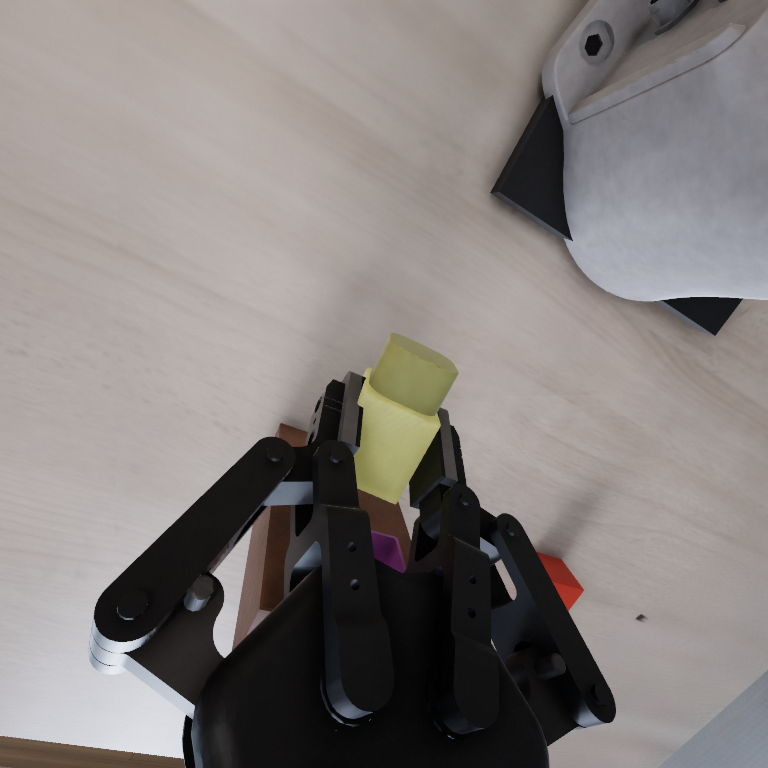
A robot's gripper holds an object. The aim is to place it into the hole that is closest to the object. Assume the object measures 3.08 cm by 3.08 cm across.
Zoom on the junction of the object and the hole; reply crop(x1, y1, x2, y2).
crop(190, 360, 530, 700)
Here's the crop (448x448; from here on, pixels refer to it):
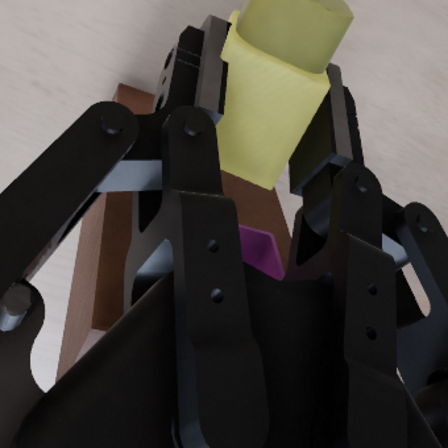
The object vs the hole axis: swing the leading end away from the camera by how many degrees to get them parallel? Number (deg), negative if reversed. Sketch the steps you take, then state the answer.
Leading end at x=226, y=144
50 mm back along its center line: x=299, y=4
If it were straight, that would be at x=299, y=4
The difference has a component of 0.3 px toward the camera
At about 0.68 px/mm, that's 0.3 / 0.68 = 0.4 mm
Its rear end leans asin(0.4 / 50) = 0° that way
Answer: 0
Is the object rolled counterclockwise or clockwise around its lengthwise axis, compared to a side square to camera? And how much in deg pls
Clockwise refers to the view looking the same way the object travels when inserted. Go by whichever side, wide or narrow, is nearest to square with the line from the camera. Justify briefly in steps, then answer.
Across its leading end, its midline runs from x=181, y=125 to x=270, y=163
Square to the camera, that would run from x=183, y=121 to x=270, y=168
So it's rolled about 10° counterclockwise
Answer: counterclockwise, 10°
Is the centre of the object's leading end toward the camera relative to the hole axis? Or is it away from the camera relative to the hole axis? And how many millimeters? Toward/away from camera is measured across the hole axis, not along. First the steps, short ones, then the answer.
Leading end at x=226, y=144, hole at x=236, y=258
Gap along the axis ≈ 31.2 mm
Pushed straight in, it lands at x=186, y=221
Its miss has a component of 6.1 px away from the camera
Scale that way ≈ 1.91 px/mm
Offset = 6.1 / 1.91 = 3.2 mm
Answer: away, 3.2 mm
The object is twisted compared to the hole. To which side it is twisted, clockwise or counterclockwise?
Clockwise
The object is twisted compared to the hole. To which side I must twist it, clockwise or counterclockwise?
Counterclockwise
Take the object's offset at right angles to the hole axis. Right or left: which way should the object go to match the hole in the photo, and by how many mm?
Right, 19.6 mm
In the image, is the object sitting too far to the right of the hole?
No
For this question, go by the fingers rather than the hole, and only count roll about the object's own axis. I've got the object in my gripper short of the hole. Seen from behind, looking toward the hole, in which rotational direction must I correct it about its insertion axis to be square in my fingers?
Counter-clockwise
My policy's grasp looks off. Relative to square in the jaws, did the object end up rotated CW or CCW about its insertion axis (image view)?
CW
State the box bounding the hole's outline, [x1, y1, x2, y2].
[187, 212, 290, 309]
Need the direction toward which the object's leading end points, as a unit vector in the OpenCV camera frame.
[-0.44, 0.86, 0.27]
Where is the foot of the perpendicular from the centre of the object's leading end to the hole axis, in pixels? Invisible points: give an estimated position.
x=280, y=180
